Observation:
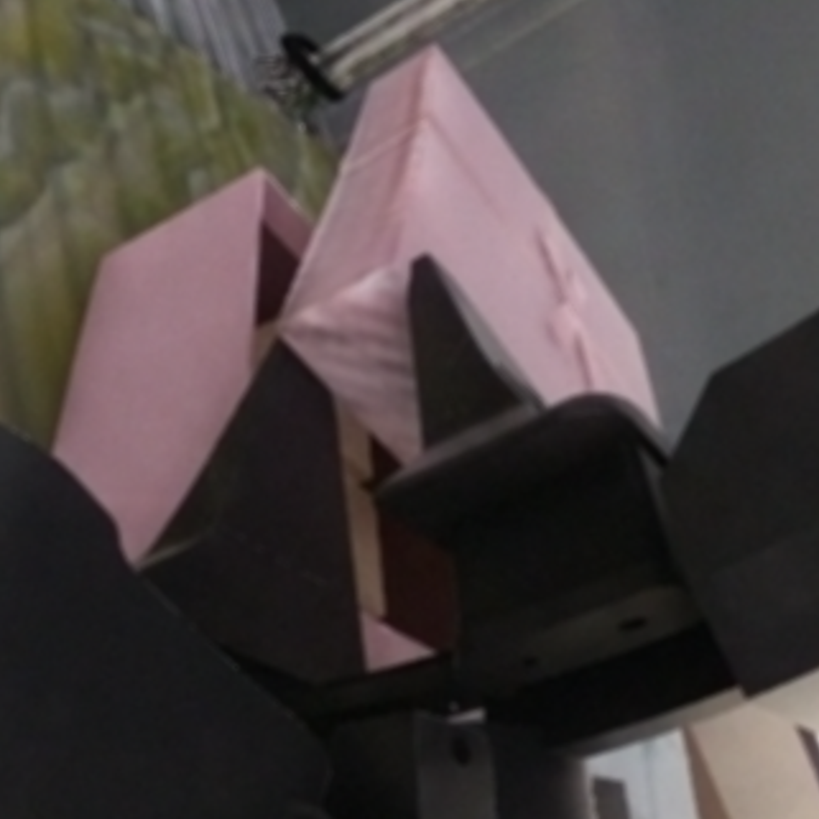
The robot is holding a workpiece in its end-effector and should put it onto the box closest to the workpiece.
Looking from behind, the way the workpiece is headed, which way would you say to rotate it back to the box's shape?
Counterclockwise.
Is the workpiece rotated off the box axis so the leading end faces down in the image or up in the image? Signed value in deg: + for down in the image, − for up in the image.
0.0
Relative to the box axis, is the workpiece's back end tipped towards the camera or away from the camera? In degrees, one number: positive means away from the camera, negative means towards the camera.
-5.4
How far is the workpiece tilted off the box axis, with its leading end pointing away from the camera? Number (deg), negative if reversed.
5.4
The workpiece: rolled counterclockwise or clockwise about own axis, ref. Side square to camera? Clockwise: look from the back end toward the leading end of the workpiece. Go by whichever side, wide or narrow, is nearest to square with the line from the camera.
counterclockwise
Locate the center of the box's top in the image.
[392, 441]
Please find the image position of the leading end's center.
[484, 357]
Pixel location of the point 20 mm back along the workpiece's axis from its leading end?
[541, 327]
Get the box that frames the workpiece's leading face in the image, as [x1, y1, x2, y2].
[273, 83, 617, 677]
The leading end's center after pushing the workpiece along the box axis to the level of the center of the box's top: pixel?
[376, 409]
